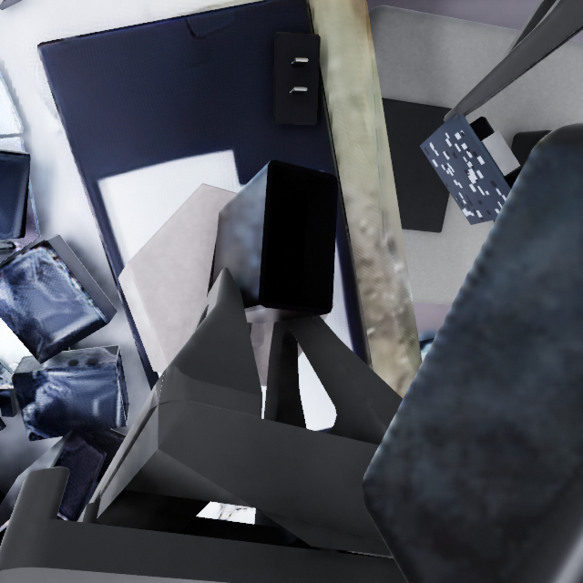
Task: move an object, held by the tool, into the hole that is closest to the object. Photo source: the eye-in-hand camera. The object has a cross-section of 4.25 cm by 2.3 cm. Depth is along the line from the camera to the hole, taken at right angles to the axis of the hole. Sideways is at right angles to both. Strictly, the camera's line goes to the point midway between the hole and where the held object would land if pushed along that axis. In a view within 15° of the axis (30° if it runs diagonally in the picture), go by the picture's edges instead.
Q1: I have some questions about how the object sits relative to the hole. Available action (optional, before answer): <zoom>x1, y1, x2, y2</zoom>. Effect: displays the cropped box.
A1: <zoom>120, 140, 380, 400</zoom>
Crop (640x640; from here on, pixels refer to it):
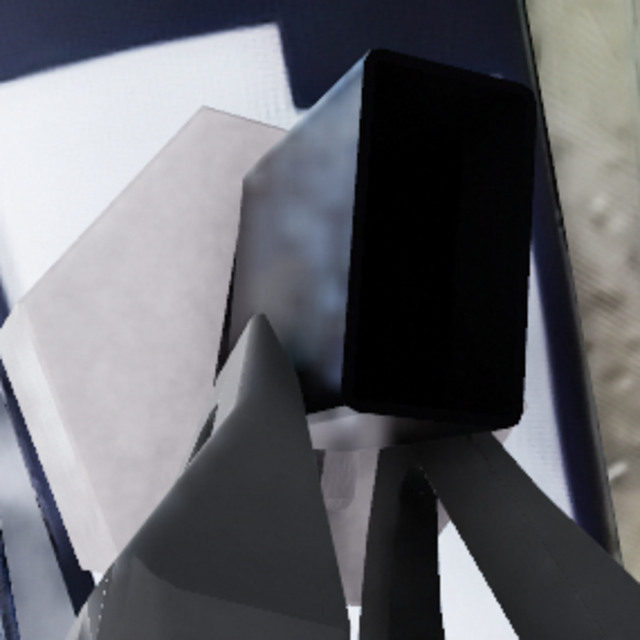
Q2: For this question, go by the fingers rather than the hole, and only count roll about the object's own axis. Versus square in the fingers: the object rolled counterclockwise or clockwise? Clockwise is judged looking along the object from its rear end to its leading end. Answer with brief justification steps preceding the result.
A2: Across its leading end, its midline runs from (292, 447) to (312, 181)
Square in the fingers, that would run from (266, 442) to (336, 188)
So it's rolled about 11° counterclockwise
Answer: counterclockwise
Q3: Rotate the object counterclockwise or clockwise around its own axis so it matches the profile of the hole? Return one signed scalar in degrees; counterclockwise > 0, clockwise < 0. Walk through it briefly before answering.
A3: Across its leading end, its midline runs from (292, 447) to (312, 181)
Matched to the hole, that would run from (282, 446) to (321, 183)
So it's rolled about 4° counterclockwise
Answer: -4
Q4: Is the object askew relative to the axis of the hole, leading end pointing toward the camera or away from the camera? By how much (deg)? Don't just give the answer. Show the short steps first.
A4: Leading end at (302, 311)
50 mm back along its center line: (440, 241)
If it were straight, that would be at (441, 242)
The difference has a component of 0.3 px toward the camera
At about 7.5 px/mm, that's 0.3 / 7.5 = 0.0 mm
Its rear end leans asin(0.0 / 50) = 0° that way
Answer: 0°
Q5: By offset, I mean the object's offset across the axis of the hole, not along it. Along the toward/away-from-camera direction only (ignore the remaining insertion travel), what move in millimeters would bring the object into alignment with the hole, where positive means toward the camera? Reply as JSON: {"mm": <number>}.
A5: {"mm": 3.4}
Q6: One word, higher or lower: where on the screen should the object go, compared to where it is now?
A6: lower
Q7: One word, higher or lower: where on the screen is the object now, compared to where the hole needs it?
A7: higher
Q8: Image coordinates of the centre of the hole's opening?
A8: (297, 359)
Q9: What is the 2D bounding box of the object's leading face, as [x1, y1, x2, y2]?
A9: [218, 167, 379, 454]
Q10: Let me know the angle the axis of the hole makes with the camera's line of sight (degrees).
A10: 20°
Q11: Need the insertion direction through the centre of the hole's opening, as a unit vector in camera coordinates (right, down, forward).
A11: [-0.42, 0.11, 0.90]
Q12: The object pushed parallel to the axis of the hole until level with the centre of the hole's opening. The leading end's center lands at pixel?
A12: (299, 313)
